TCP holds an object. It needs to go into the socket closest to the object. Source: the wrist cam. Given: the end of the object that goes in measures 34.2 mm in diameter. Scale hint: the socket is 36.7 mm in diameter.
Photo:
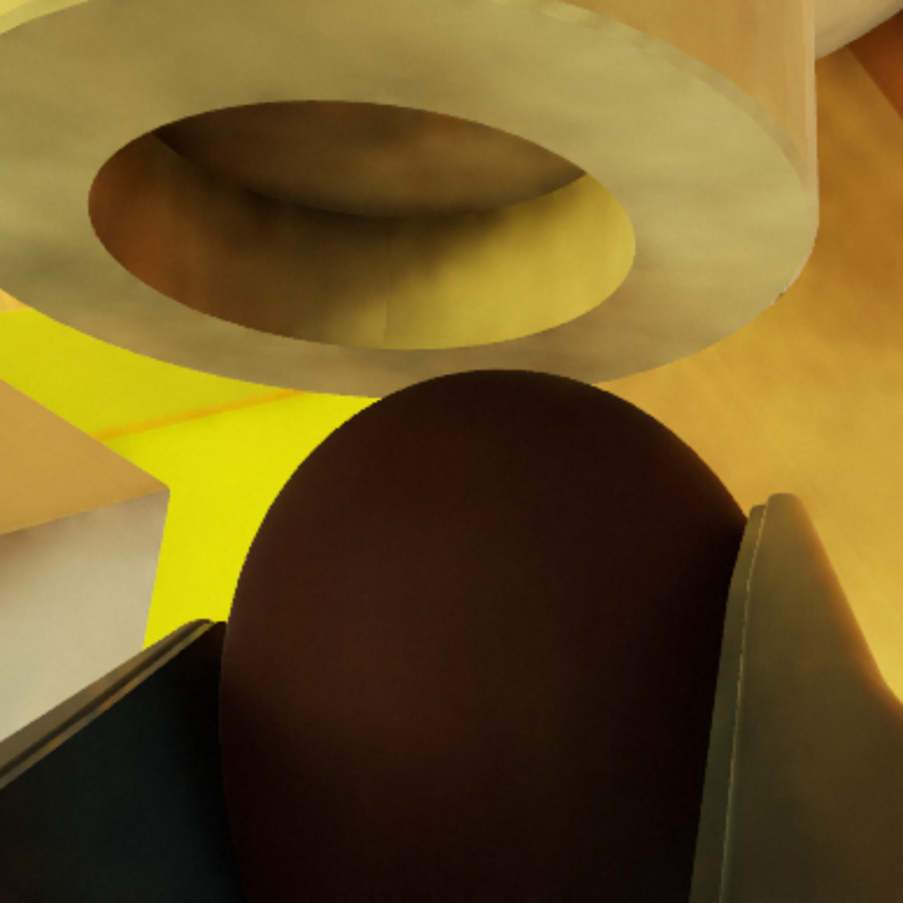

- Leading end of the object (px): (465, 374)
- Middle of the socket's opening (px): (364, 245)
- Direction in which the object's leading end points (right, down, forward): [-0.14, -0.98, 0.11]
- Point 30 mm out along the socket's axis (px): (328, 685)
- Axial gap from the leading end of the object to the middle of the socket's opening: 7.0 mm
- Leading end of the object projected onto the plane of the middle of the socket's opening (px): (470, 282)
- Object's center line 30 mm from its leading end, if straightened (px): (440, 815)
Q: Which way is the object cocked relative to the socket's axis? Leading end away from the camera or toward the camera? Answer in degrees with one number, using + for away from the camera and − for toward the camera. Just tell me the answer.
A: -12.3
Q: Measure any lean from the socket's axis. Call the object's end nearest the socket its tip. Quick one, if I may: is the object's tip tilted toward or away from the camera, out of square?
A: Toward
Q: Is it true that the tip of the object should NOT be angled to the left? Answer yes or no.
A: yes
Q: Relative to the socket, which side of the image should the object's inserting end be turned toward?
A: Right
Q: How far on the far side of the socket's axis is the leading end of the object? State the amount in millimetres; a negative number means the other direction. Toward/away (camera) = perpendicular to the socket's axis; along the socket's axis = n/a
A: 4.7
